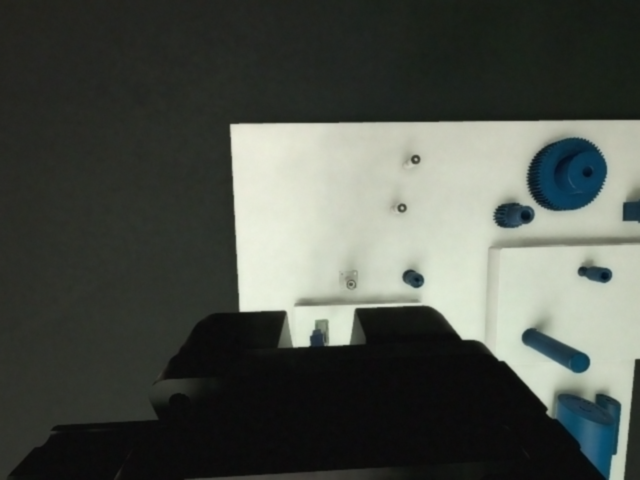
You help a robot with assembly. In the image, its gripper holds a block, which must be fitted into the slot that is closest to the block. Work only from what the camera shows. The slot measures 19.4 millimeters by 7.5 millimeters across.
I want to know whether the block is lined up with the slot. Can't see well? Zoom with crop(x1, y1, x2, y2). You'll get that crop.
crop(260, 260, 360, 360)
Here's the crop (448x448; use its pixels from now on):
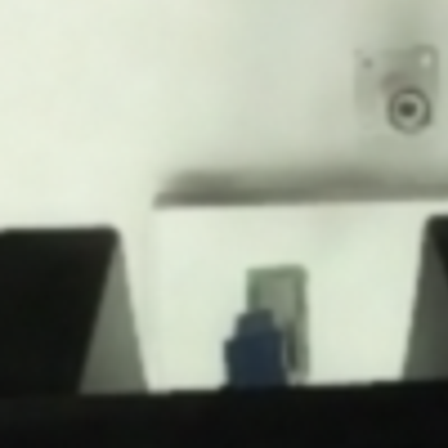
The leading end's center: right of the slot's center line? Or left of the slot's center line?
left
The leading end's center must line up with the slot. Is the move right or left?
right
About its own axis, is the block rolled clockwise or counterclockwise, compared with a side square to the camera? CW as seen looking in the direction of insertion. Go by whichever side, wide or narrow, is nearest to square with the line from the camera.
counterclockwise
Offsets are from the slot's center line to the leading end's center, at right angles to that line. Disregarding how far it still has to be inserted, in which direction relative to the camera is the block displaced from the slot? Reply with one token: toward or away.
toward
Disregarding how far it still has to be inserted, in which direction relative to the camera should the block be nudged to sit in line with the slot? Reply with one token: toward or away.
away
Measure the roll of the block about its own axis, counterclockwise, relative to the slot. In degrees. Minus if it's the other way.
9
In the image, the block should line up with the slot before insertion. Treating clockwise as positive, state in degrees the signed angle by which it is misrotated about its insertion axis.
-9°
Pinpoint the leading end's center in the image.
[263, 363]
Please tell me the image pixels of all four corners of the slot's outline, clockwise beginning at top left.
[258, 278], [296, 276], [297, 370], [260, 371]
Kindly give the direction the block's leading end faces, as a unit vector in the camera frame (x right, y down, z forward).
[-0.02, -0.06, 1.00]
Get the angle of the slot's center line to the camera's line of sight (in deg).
28
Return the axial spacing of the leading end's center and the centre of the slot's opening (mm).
30
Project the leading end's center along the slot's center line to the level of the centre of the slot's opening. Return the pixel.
[259, 282]
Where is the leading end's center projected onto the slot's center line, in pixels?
[285, 412]
